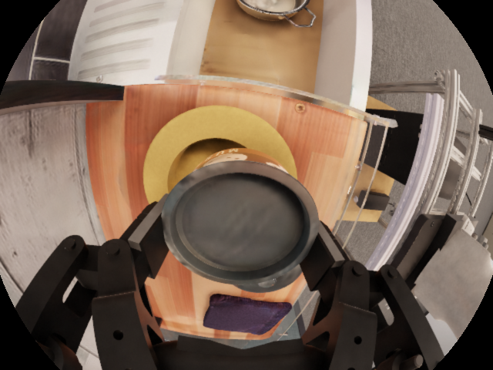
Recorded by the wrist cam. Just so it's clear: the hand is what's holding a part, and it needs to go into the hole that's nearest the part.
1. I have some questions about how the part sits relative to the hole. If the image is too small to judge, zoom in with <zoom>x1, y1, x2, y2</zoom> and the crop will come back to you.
<zoom>150, 70, 390, 310</zoom>
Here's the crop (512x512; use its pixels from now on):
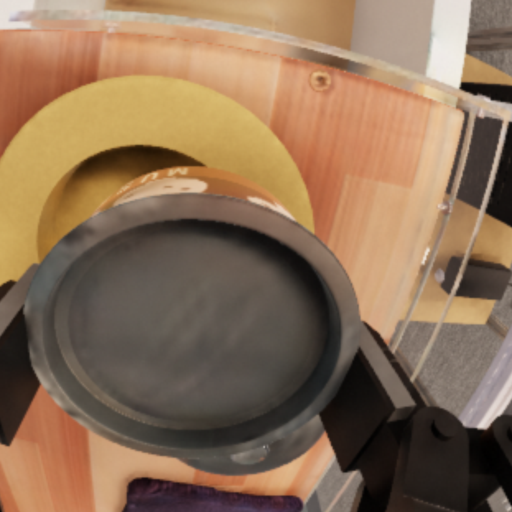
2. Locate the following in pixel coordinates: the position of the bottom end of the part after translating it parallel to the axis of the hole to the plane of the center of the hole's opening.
(192, 258)
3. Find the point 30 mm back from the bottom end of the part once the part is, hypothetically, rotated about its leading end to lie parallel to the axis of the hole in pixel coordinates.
(191, 354)
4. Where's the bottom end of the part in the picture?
(191, 282)
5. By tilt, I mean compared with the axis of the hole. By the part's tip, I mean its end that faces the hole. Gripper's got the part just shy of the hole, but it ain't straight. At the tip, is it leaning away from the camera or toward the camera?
Toward
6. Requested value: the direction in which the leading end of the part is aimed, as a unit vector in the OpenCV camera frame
[-0.02, -0.42, 0.91]
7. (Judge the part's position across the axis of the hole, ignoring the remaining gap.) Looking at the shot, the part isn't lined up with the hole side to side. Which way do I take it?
Left
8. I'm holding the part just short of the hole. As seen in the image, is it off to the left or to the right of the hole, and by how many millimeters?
To the right, 14.7 mm
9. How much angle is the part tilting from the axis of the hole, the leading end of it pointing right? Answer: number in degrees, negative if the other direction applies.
0
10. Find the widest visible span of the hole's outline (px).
218 px
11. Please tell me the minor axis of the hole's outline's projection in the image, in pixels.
199 px
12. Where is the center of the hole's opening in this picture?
(141, 257)
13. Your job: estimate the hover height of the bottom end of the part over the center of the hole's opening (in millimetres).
14.8 mm
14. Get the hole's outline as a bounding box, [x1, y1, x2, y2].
[36, 145, 253, 347]
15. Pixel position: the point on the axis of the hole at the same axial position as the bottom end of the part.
(134, 280)
